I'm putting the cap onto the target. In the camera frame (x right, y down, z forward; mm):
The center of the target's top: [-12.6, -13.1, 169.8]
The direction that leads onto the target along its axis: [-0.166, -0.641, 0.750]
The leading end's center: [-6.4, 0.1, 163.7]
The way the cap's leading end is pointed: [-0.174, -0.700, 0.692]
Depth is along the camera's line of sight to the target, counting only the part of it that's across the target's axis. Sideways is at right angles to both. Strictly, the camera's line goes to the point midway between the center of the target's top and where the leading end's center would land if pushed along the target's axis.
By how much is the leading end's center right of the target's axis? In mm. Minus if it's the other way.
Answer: 3.1
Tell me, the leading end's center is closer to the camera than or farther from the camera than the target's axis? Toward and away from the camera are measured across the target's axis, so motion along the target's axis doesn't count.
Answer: Farther
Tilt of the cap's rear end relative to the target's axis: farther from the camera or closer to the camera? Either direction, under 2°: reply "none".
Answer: Farther
